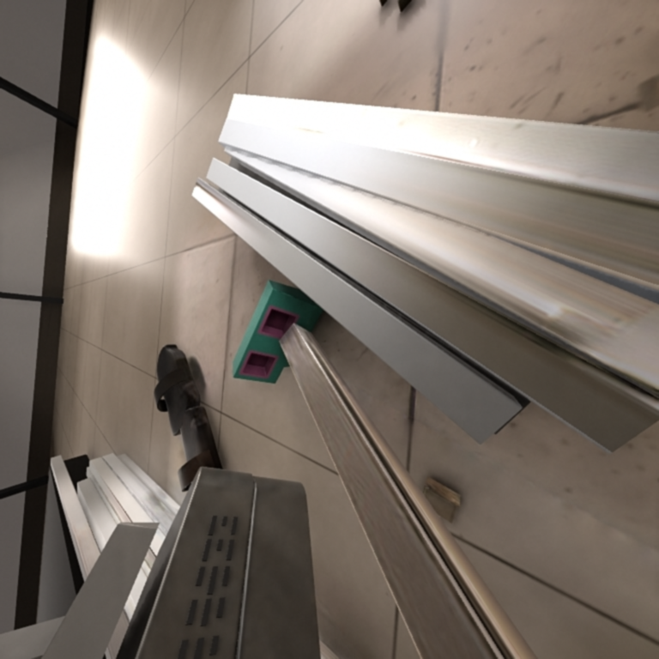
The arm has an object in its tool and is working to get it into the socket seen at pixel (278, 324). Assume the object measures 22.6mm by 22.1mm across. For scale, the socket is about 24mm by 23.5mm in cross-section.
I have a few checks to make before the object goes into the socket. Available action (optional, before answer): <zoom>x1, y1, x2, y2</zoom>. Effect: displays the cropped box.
<zoom>240, 290, 370, 420</zoom>
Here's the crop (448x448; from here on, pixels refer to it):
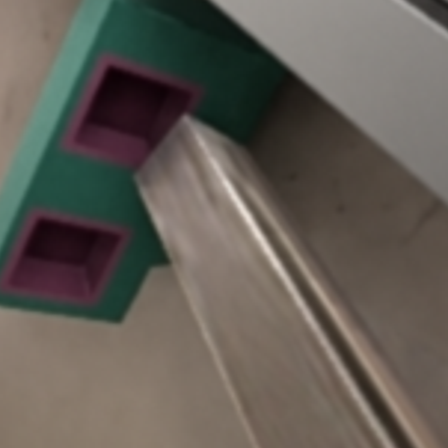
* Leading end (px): [191, 163]
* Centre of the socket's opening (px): [133, 117]
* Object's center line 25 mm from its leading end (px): [222, 217]
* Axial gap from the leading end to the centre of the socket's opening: 7.7 mm
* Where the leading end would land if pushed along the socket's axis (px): [184, 148]
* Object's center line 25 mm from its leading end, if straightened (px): [217, 215]
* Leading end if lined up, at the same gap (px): [139, 131]
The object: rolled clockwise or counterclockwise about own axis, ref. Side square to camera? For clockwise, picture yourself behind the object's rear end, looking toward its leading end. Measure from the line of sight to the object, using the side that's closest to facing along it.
Counterclockwise
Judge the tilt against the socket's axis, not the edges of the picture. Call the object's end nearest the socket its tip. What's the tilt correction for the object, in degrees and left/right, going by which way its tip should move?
2° right
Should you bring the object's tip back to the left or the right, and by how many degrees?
The right, 2°
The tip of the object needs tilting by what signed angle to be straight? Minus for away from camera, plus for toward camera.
-3°
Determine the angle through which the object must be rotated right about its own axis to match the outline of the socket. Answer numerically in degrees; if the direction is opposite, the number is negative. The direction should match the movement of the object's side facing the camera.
-13
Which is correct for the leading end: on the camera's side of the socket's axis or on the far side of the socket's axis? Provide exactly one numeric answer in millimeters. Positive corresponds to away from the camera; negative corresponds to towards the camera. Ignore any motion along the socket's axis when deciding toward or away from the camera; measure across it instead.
15.3
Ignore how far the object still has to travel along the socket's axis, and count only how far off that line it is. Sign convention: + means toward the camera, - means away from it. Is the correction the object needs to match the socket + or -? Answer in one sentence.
The correction is +.
